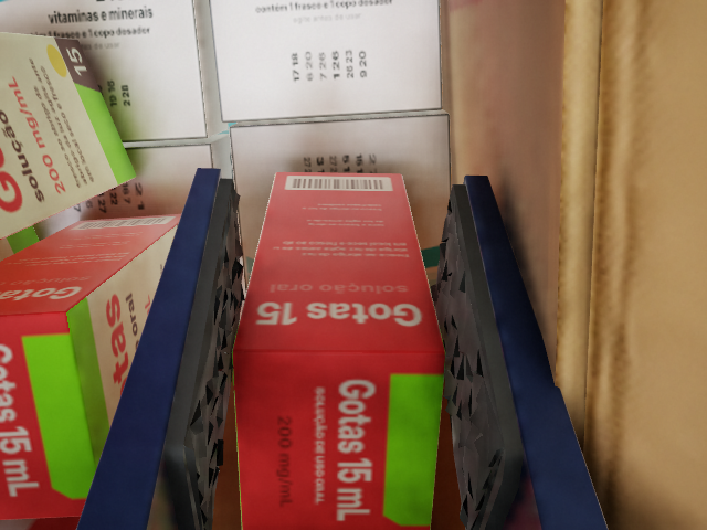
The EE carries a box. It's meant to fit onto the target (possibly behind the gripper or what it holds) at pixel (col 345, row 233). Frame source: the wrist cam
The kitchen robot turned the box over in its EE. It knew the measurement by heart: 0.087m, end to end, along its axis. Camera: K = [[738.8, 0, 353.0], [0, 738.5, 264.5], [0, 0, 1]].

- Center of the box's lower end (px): x=337, y=241
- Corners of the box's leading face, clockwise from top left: x=275, y=171, x=402, y=173, x=395, y=305, x=278, y=304
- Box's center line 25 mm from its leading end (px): x=337, y=282
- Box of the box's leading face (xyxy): [275, 171, 402, 305]
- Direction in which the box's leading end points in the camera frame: [-0.02, -0.43, 0.90]
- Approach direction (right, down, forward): [0.03, -0.26, 0.97]
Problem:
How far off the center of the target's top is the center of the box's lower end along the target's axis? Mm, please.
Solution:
Unclear from nearly end-on: probably 7 to 29 mm. A look from the side would help.
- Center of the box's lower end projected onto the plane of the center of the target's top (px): x=340, y=231
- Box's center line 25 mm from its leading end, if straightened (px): x=332, y=264
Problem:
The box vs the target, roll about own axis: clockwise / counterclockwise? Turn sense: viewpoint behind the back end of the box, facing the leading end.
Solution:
Clockwise
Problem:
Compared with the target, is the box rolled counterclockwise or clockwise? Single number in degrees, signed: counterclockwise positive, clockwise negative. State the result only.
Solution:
-5
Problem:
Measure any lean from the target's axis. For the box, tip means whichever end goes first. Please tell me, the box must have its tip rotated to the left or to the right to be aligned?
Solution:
To the right.
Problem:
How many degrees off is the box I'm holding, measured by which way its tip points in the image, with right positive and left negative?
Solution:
-3°
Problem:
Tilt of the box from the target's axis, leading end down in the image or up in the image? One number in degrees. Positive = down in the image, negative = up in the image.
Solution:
-11
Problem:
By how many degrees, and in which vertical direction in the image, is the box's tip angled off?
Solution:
11° up
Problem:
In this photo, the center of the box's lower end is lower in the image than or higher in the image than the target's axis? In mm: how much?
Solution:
0.4 mm higher
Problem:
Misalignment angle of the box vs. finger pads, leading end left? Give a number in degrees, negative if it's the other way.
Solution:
0
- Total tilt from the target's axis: 11 degrees
